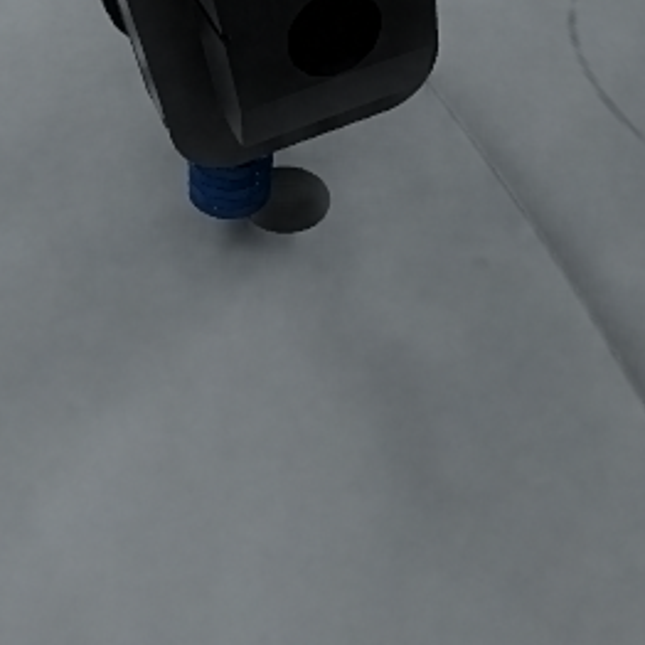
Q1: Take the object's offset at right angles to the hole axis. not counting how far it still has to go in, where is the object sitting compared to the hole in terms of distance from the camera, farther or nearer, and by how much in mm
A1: nearer, 1.9 mm
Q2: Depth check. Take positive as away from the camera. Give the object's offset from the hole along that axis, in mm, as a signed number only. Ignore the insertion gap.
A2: -1.9
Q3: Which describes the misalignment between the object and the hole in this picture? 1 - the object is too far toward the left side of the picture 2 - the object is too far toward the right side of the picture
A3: 1
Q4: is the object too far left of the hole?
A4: yes
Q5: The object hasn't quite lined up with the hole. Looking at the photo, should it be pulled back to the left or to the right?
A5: It should be pulled back to the right.
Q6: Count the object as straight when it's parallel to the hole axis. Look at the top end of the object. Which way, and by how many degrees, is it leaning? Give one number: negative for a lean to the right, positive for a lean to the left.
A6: -5°
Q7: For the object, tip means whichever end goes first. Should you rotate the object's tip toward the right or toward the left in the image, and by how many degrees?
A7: Toward the right, 5°
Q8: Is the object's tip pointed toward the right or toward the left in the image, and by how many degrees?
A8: Toward the left, 5°
